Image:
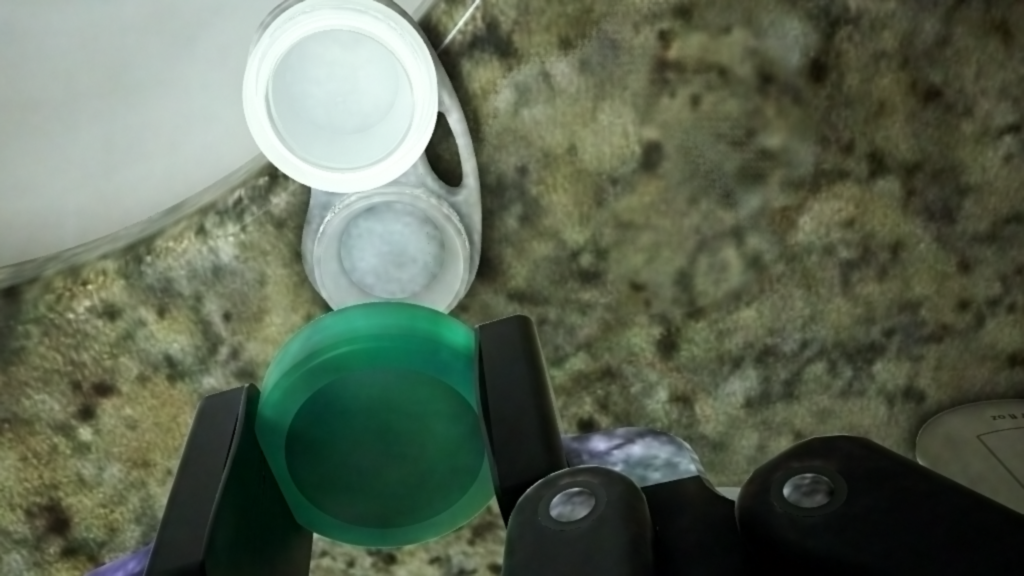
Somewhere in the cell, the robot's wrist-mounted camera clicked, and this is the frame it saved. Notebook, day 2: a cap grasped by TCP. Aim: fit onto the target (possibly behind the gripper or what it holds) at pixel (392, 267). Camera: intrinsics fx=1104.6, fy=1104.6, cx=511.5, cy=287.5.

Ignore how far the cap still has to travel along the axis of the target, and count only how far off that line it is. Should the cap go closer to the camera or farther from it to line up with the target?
Farther
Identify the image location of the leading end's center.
[385, 407]
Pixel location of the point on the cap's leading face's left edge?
[259, 404]
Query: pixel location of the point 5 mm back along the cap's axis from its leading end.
[385, 430]
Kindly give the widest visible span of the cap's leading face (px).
248
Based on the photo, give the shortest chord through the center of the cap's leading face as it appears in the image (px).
203
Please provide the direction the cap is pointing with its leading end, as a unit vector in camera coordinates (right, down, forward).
[-0.10, -0.48, 0.87]
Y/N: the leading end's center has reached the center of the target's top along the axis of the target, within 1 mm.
No
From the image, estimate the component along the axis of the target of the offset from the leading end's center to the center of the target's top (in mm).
55.8
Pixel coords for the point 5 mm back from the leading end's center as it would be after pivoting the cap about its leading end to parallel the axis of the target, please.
[384, 429]
